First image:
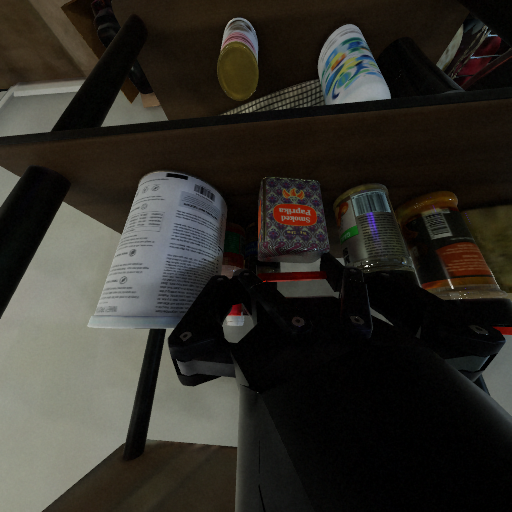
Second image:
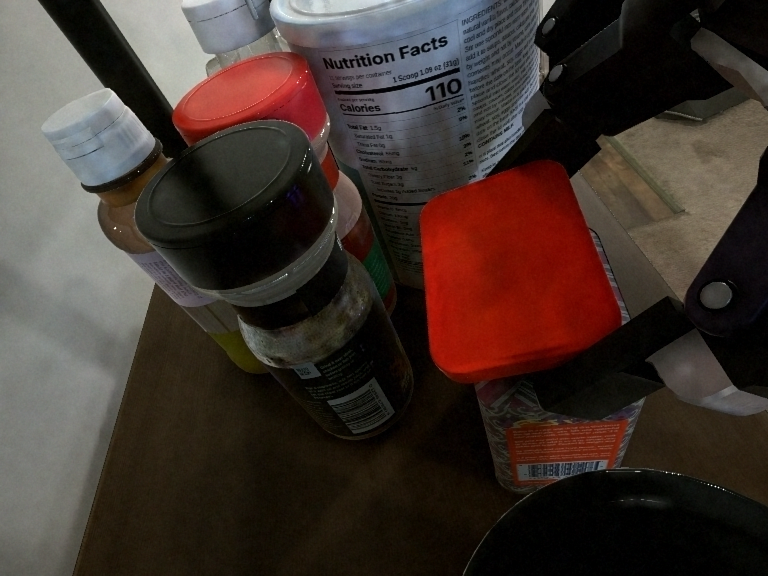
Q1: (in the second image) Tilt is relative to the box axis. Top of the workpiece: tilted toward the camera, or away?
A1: Toward

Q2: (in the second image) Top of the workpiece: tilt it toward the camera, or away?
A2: Away

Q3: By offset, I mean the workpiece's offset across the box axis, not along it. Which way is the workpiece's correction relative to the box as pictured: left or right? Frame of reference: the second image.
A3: Right

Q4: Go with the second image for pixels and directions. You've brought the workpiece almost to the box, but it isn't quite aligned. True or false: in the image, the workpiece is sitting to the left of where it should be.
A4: True

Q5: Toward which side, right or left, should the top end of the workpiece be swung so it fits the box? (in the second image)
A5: right

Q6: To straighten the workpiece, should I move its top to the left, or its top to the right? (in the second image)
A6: Top to the right

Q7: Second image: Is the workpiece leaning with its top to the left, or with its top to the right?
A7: Top to the left
